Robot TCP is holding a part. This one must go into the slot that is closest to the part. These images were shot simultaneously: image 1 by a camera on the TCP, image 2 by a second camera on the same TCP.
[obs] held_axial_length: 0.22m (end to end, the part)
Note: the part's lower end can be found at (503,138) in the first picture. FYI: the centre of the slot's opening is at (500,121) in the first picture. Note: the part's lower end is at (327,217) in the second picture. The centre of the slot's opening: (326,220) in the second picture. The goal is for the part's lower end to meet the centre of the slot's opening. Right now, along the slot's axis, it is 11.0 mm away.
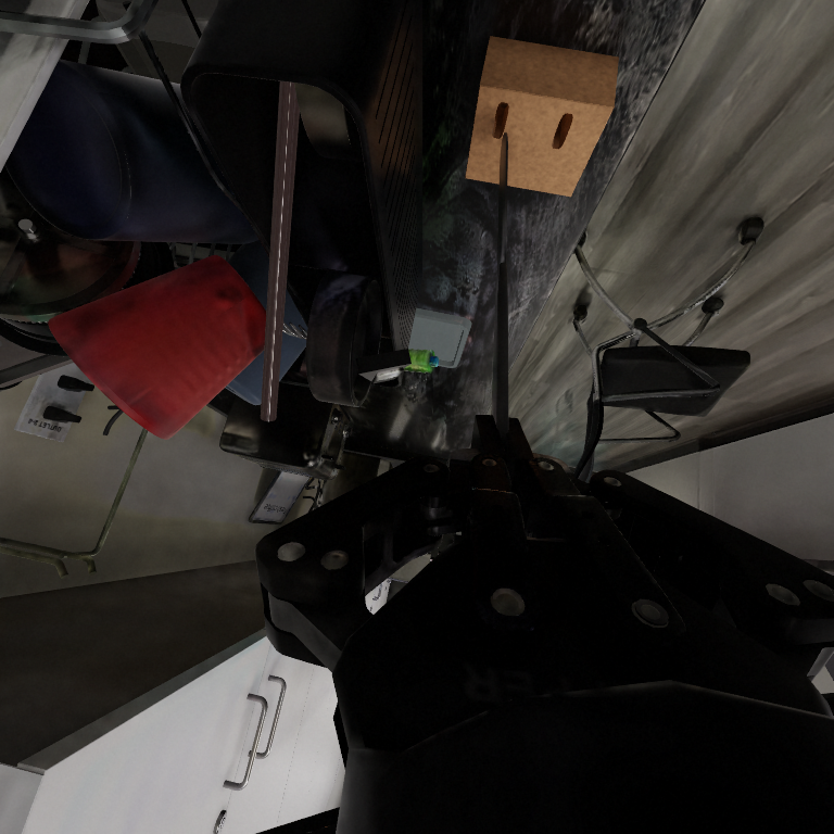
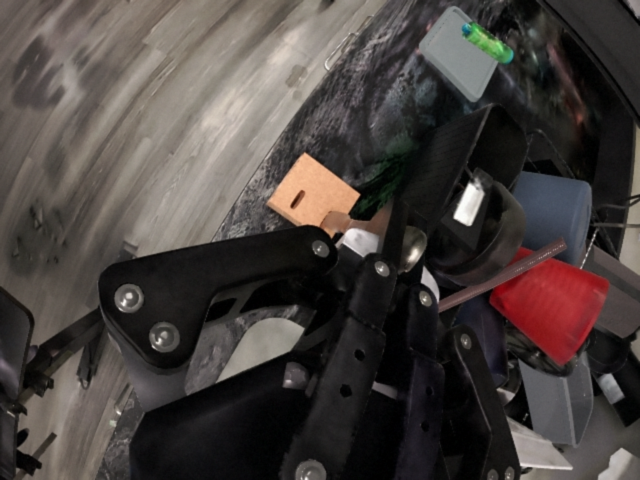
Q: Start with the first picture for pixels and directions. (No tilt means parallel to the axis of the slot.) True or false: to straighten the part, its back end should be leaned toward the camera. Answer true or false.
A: false

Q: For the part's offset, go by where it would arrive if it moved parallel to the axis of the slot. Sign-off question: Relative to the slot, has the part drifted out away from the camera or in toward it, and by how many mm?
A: Out away from the camera, 1.1 mm

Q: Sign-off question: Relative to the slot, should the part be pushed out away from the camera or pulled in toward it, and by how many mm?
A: In toward the camera, 1.1 mm

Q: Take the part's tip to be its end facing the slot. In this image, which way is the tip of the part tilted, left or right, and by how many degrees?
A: Left, 6 degrees

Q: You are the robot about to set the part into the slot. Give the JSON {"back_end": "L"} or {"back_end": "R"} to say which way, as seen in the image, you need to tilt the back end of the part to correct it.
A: {"back_end": "L"}
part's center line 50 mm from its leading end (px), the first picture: (503,195)
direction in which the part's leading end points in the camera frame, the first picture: [0.10, -0.90, 0.43]
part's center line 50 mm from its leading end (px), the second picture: (334,221)
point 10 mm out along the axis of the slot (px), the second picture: (329,220)
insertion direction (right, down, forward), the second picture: [-0.27, -0.05, 0.96]
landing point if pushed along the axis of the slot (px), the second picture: (324,217)
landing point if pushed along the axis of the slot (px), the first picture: (506,124)
